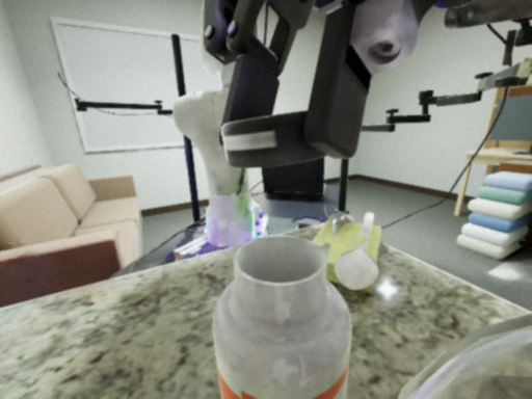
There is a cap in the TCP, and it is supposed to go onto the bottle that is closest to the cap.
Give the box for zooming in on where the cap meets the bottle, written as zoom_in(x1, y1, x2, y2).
zoom_in(150, 80, 410, 340)
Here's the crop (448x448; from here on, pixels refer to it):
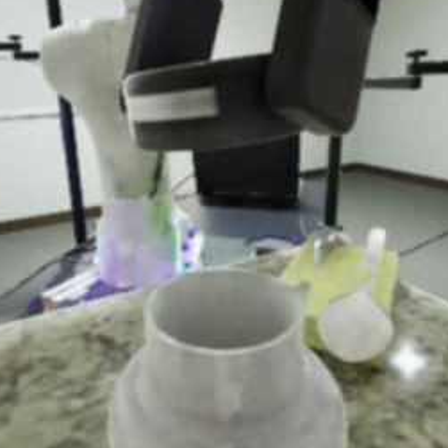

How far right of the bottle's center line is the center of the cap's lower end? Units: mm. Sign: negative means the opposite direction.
1

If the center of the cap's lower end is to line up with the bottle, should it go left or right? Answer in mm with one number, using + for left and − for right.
1

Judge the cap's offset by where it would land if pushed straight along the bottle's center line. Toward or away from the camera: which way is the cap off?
Away from the camera

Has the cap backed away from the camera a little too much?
Yes

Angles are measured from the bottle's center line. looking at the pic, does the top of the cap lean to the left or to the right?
left

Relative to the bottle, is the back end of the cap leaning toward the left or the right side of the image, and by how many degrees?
Toward the left side, 5.7 degrees

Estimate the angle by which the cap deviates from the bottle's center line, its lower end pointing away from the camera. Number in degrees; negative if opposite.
1.1

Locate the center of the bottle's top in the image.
[222, 302]

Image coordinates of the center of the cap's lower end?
[224, 131]

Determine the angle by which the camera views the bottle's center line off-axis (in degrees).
59.0°

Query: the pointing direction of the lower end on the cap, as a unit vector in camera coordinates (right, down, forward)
[0.14, 0.94, 0.31]

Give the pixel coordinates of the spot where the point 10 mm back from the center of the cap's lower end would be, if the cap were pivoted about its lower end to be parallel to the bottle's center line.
[223, 84]

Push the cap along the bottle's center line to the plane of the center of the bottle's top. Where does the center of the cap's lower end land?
[226, 261]
